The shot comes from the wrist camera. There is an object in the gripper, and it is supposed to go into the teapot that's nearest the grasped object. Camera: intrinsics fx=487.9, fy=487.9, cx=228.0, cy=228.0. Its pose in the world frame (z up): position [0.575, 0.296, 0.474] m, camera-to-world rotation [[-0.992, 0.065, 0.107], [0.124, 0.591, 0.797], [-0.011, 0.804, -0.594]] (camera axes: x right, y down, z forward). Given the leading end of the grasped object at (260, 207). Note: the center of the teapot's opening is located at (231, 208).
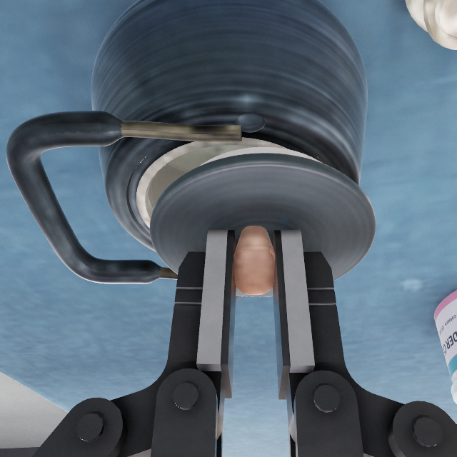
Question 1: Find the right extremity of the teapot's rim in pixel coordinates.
(317, 206)
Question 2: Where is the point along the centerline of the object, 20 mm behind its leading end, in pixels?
(261, 264)
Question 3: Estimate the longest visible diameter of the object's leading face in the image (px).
167 px
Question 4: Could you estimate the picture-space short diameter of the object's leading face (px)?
108 px
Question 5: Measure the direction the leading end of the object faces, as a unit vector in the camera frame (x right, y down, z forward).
[0.03, -0.79, 0.61]
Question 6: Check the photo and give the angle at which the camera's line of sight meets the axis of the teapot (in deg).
51.1 deg
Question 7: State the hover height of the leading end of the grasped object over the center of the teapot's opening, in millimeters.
6.7 mm
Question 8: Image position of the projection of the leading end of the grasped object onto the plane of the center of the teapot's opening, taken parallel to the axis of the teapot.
(260, 189)
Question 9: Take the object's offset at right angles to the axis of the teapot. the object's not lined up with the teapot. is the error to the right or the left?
to the right
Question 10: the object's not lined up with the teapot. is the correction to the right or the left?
to the left
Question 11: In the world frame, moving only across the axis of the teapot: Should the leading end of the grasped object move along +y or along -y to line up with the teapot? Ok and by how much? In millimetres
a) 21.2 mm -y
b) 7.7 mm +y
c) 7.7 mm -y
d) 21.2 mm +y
b
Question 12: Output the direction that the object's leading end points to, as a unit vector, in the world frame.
[-0.01, 0.02, -1.00]
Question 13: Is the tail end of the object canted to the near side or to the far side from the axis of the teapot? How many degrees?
near side, 1.3 deg
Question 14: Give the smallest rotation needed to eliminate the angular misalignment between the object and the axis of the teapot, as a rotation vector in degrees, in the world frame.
[-1, -1, 0]
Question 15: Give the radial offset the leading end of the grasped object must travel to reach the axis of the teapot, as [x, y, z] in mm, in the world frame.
[9.4, 7.7, 0.0]
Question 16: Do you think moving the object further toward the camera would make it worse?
Yes
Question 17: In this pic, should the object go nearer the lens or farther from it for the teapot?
Farther
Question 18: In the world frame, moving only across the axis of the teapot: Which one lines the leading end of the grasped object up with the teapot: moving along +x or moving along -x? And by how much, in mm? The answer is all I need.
+x, 9.4 mm
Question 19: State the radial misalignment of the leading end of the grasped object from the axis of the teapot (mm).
12.2 mm
